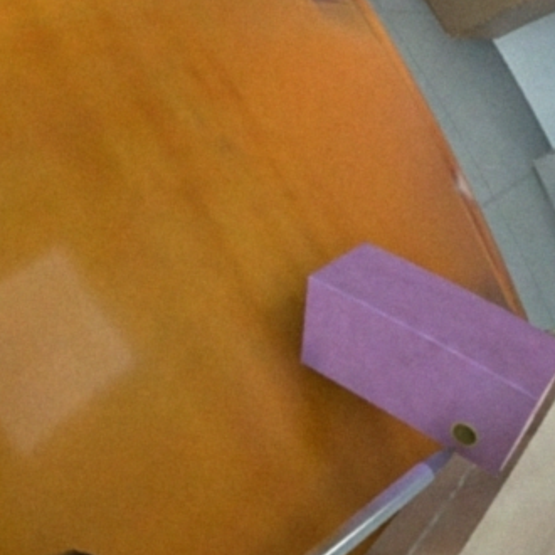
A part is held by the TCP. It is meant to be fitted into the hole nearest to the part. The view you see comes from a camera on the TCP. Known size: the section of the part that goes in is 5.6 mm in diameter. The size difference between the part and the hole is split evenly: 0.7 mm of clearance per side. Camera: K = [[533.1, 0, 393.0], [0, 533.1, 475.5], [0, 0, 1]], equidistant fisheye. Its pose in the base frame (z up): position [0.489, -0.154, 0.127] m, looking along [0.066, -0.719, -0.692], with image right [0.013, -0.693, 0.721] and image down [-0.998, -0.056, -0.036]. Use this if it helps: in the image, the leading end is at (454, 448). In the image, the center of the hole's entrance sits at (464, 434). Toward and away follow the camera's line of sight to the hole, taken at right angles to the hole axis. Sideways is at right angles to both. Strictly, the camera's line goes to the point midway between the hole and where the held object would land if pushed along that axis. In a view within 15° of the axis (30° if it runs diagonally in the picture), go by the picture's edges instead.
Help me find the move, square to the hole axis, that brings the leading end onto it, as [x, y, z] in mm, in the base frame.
[1.5, 1.4, 2.9]

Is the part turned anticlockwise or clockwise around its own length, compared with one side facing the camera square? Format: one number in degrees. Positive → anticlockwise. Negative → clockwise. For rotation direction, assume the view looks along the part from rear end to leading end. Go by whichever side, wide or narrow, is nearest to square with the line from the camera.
6.6

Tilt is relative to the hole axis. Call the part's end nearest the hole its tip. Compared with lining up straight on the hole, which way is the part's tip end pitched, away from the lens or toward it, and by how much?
Away from the lens, 1.6°

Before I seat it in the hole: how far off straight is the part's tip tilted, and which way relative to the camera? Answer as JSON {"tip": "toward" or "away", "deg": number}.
{"tip": "away", "deg": 1.6}

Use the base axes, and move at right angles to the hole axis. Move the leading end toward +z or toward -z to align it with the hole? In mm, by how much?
2.9 mm +z

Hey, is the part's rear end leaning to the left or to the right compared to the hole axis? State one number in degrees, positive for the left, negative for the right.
9.7

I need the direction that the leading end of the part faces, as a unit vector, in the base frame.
[0.55, -0.83, 0.08]

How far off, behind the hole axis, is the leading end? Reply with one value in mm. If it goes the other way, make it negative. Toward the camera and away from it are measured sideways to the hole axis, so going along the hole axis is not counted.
3.5

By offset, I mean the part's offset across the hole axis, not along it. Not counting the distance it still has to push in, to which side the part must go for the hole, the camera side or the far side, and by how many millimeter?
To the camera side, 3.5 mm.

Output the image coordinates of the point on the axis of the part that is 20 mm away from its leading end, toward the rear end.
(407, 487)

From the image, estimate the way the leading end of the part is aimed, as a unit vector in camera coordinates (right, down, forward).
[0.64, -0.50, 0.58]

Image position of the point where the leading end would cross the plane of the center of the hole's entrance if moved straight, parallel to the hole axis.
(459, 441)
